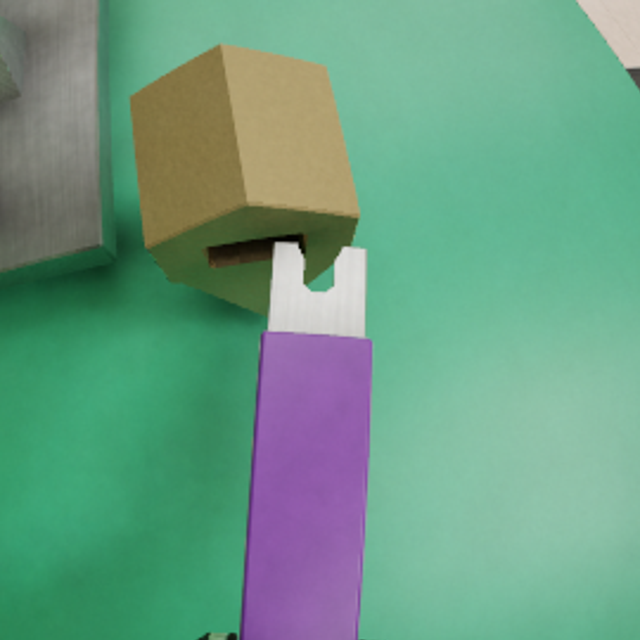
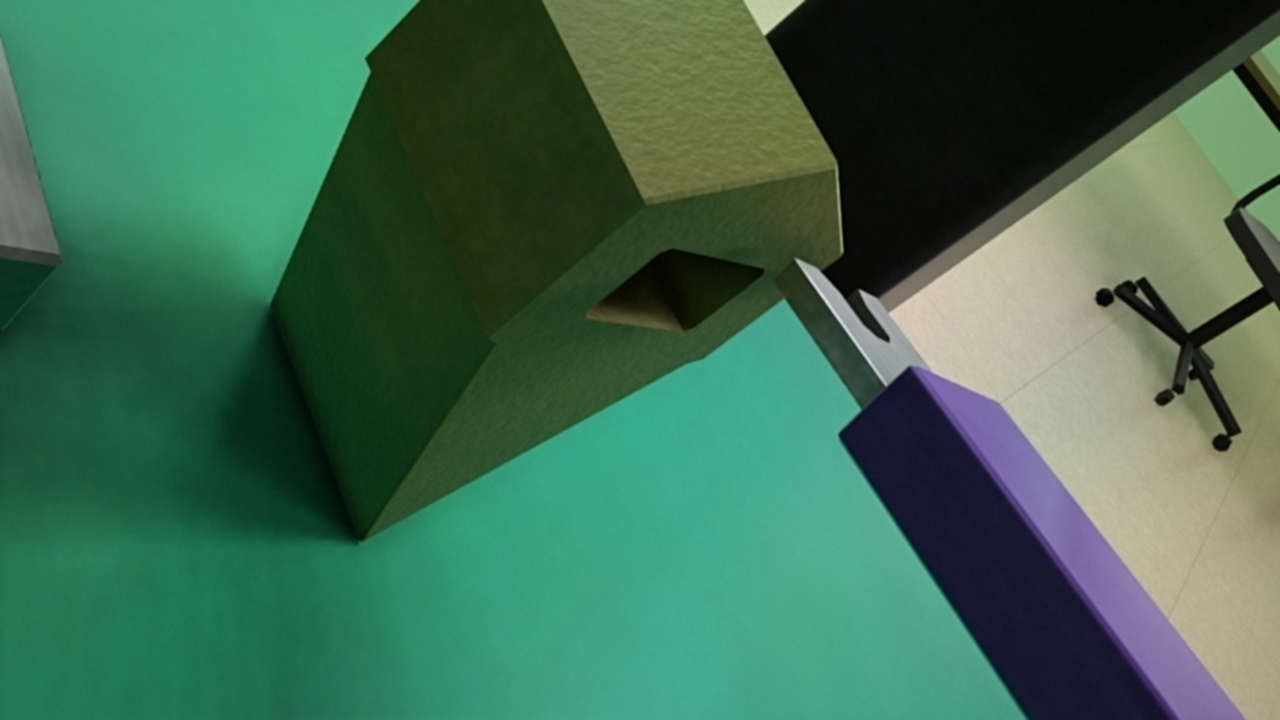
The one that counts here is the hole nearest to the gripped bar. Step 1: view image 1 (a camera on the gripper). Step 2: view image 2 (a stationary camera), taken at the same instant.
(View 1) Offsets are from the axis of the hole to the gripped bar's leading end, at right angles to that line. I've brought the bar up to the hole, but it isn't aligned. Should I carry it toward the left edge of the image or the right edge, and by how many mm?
The left edge, 12.9 mm

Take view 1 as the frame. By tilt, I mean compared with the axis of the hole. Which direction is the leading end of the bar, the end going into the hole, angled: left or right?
right

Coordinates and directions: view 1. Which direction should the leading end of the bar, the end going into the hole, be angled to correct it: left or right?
left

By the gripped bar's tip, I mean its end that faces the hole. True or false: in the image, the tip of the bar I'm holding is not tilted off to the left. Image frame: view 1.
True

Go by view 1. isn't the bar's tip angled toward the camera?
no

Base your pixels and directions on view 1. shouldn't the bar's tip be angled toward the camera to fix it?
yes

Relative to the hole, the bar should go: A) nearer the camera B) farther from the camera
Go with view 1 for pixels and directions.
B
